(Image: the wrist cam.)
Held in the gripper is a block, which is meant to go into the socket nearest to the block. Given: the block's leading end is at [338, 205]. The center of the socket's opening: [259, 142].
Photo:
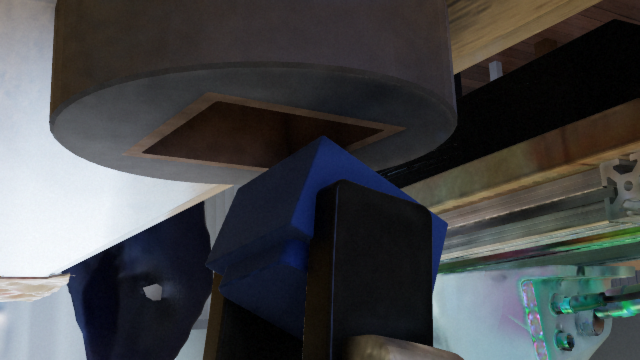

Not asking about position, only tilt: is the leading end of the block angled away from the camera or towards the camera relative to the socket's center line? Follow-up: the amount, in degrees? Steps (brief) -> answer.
If it were straight, the block would be seen about 79° from end-on
It's seen about 59° from end-on
Its back end leans 79 - 59 = 20° towards the camera, so its leading end points away from the camera
So: 20° away

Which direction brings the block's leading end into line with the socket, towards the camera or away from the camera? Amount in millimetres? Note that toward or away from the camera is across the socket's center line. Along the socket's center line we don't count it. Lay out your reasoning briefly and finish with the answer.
Leading end at [338, 205], socket at [259, 142]
Gap along the axis ≈ 9.7 mm
Pushed straight in, it lands at [336, 158]
Its miss has a component of 19.1 px away from the camera
Scale that way ≈ 1.38 px/mm
Offset = 19.1 / 1.38 = 13.8 mm
So: 13.8 mm towards

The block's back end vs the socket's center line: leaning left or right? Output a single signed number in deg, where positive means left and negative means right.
19

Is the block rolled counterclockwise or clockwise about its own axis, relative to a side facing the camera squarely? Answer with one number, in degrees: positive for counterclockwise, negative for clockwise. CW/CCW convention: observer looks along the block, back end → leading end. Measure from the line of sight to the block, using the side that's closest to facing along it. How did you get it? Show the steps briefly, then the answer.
Across its leading end, its midline runs from [276, 163] to [395, 243]
Square to the camera, that would run from [264, 180] to [413, 229]
So it's rolled about 28° clockwise
So: -28
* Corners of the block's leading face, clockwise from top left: [237, 188], [323, 133], [449, 223], [350, 260]
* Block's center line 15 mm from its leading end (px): [317, 268]
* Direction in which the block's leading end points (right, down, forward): [0.28, -0.79, 0.54]
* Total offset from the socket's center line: 20.4 mm
